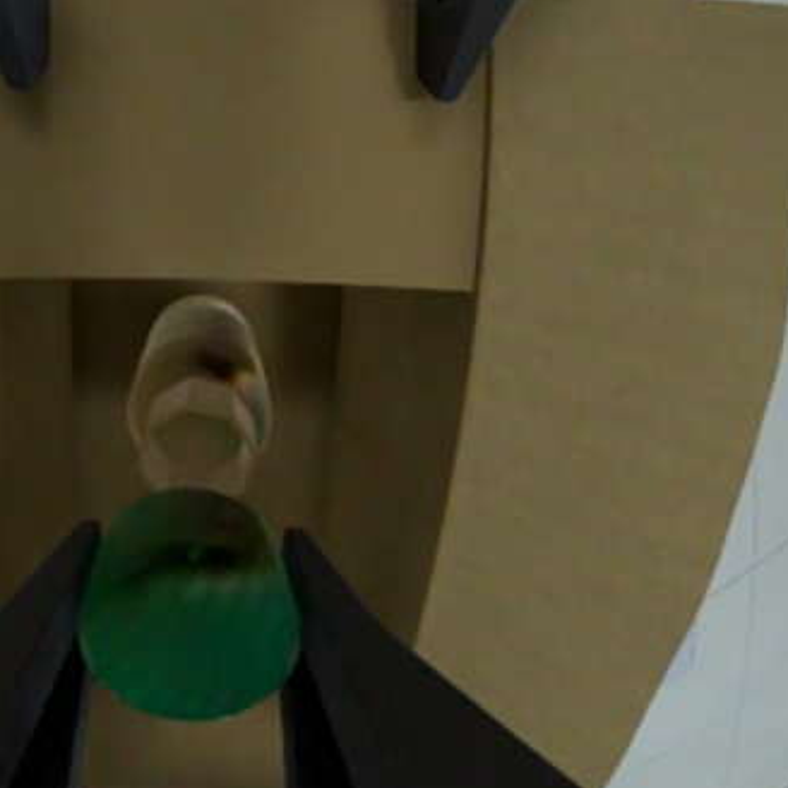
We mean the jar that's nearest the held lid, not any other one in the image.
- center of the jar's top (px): (196, 461)
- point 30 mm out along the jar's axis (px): (190, 533)
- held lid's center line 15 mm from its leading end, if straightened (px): (184, 628)
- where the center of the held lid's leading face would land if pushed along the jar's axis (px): (197, 476)
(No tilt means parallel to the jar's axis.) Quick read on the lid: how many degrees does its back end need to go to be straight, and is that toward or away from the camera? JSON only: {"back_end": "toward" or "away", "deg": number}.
{"back_end": "away", "deg": 8}
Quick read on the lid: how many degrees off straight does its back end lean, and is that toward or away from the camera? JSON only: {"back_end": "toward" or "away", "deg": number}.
{"back_end": "toward", "deg": 8}
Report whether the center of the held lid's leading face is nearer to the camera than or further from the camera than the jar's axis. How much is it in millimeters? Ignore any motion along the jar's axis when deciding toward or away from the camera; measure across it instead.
4 mm further
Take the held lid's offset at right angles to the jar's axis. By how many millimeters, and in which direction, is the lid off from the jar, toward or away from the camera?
4 mm away from the camera
